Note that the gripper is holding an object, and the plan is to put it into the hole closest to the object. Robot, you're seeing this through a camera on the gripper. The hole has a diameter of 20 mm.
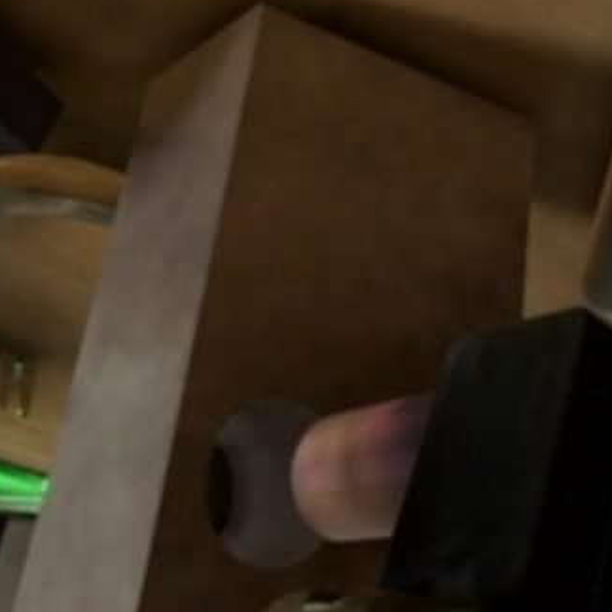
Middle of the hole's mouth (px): (277, 480)
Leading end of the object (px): (340, 476)
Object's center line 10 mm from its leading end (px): (387, 468)
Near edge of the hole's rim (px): (203, 490)
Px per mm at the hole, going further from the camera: 7.0
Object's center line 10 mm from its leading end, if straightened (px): (387, 470)
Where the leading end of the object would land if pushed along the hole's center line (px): (292, 482)
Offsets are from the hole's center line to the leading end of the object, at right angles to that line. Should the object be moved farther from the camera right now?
No
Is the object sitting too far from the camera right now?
Yes
